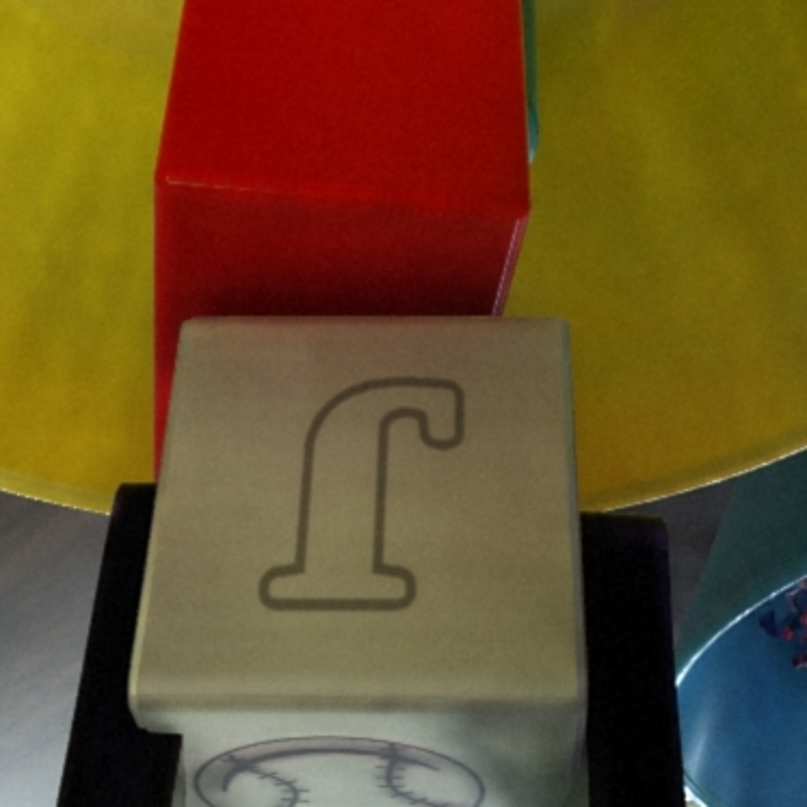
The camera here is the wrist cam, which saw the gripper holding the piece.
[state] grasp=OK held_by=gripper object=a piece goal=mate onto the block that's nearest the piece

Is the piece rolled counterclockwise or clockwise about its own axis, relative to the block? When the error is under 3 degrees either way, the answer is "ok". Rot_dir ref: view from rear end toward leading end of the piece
Counterclockwise

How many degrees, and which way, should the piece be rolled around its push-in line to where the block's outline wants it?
9.0° clockwise.

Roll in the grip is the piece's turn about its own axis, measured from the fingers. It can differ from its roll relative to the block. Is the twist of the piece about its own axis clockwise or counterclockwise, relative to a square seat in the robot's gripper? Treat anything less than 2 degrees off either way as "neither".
Counterclockwise

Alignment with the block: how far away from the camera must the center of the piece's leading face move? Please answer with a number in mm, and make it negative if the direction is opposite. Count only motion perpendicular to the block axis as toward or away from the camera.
+5.8

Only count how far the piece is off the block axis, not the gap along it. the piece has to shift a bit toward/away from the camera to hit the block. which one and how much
away, 5.8 mm

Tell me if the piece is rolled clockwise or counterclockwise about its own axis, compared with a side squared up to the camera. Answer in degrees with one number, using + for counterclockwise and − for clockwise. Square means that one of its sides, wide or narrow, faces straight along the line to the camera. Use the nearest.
+4.5

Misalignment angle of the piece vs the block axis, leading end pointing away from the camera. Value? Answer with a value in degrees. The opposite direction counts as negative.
-1.0
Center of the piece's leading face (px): [385, 406]
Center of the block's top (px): [315, 404]
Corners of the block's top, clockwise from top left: [149, 174], [535, 212], [435, 570], [150, 548]
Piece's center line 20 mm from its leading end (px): [374, 640]
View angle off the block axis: 58.8 degrees
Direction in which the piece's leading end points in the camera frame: [0.01, -0.71, 0.70]

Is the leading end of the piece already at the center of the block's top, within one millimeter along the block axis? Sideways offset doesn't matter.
No
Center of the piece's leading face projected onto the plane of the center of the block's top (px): [387, 372]
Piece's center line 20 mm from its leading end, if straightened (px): [372, 638]
